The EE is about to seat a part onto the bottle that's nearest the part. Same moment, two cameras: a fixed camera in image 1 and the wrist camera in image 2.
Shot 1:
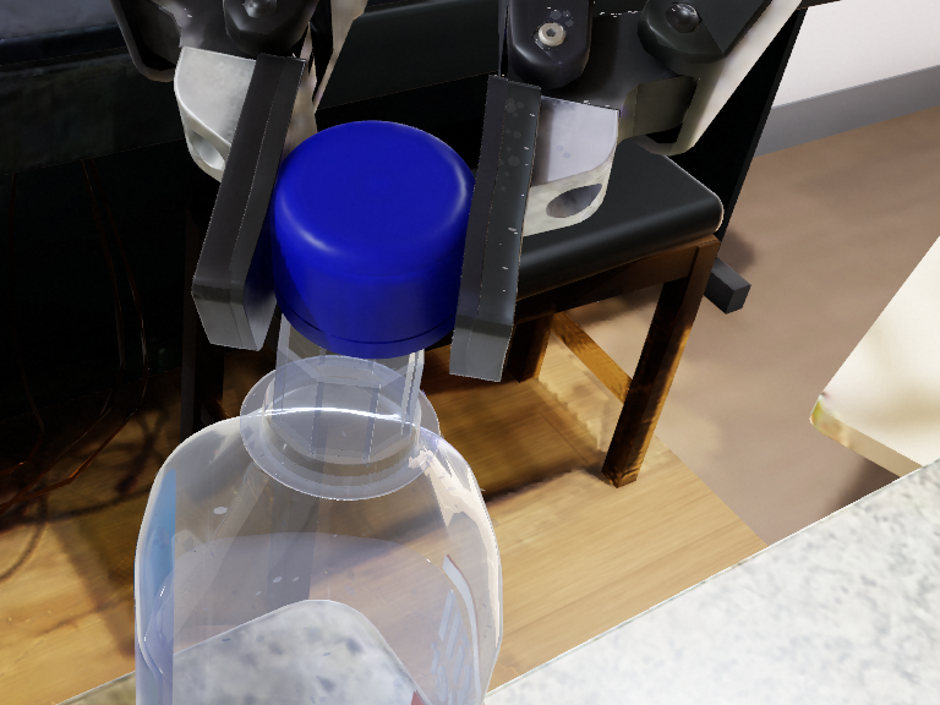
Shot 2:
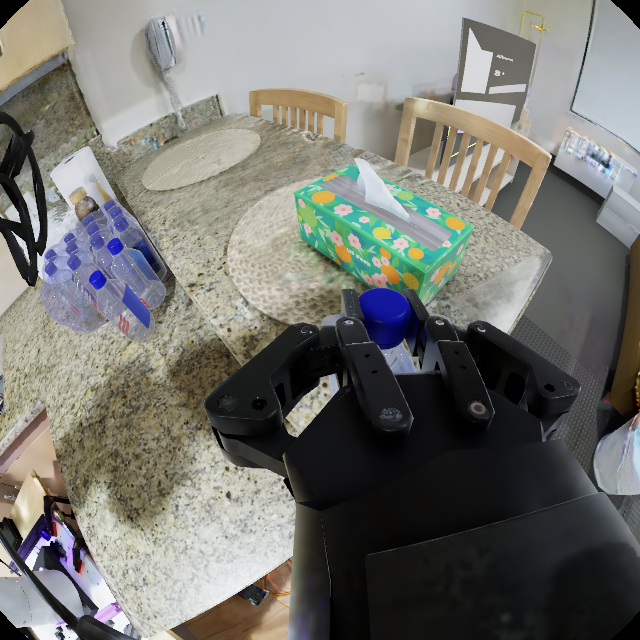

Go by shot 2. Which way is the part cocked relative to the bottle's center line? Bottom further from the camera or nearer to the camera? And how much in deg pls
nearer, 14°
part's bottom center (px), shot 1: (373, 280)
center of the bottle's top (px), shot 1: (352, 335)
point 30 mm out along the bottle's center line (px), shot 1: (375, 172)
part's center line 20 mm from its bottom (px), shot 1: (376, 187)
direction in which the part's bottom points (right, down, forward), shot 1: [-0.09, 0.59, 0.81]
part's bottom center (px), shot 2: (379, 330)
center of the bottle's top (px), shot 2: (380, 340)
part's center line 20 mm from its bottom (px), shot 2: (384, 302)
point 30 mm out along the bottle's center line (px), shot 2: (386, 312)
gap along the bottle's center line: 12 mm
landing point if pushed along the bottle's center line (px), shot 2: (377, 340)
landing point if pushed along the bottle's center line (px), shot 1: (364, 339)
